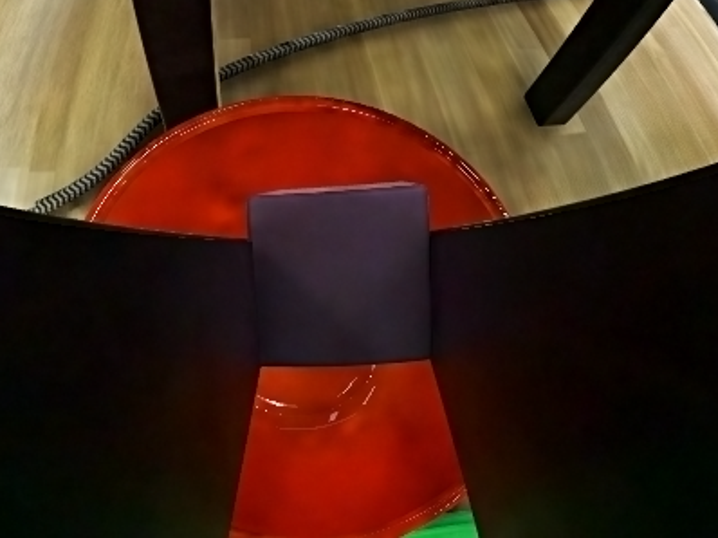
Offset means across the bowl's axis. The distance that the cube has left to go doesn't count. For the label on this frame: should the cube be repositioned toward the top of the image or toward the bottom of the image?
Bottom

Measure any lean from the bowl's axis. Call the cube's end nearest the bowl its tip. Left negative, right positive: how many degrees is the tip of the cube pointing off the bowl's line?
11°

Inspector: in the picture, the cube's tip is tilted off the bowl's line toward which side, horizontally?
Right

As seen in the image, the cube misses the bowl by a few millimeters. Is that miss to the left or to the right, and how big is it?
To the right, 4.8 mm

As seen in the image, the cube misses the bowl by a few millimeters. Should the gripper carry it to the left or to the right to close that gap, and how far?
To the left, 4.8 mm

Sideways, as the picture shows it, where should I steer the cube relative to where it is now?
Further left

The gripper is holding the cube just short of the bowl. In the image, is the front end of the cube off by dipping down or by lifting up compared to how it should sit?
up

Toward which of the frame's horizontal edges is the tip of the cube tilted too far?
Toward the top edge

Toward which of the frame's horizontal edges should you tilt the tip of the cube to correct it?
Toward the bottom edge
